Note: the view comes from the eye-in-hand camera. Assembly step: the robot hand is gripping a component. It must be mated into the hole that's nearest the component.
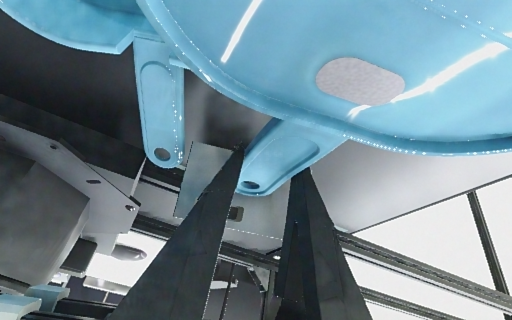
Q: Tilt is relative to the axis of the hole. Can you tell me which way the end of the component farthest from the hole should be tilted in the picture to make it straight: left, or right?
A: Left

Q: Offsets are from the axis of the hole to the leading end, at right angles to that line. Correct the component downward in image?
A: Yes

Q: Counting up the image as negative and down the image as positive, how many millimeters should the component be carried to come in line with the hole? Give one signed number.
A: +12.2 mm

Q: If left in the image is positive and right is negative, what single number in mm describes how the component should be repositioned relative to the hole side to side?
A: +13.8 mm

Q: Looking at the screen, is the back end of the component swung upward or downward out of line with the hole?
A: upward

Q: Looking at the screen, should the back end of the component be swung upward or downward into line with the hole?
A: downward

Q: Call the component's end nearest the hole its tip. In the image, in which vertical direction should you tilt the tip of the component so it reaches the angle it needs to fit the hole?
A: Up
